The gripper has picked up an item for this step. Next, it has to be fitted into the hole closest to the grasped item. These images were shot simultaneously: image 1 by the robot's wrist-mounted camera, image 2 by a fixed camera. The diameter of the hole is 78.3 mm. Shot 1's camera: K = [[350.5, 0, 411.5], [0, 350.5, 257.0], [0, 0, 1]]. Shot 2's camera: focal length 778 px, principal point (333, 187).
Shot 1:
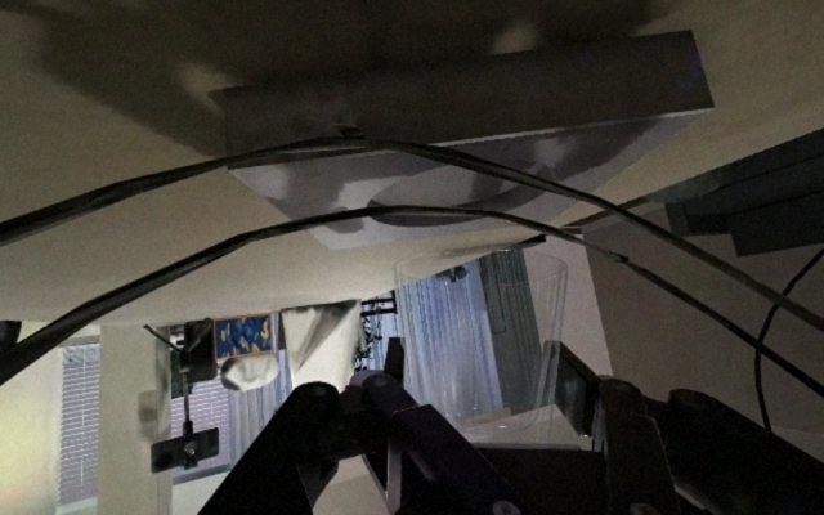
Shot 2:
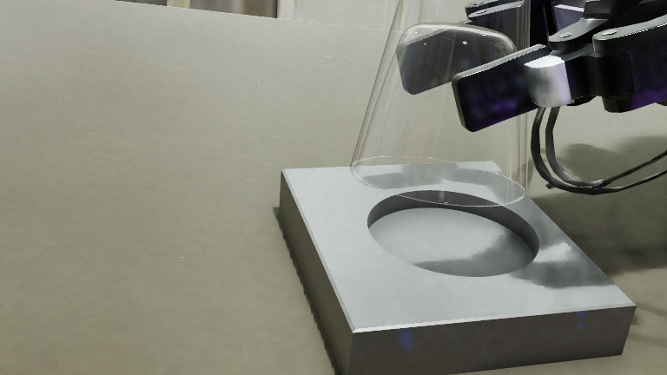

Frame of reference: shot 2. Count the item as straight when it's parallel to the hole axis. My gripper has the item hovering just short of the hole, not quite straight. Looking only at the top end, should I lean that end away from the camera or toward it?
Toward the camera.
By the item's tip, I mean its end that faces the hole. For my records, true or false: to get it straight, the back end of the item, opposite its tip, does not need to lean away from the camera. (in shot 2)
True
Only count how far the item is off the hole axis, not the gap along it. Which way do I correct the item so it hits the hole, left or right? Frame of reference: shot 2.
right
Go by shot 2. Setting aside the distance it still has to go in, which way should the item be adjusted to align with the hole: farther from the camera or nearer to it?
Farther
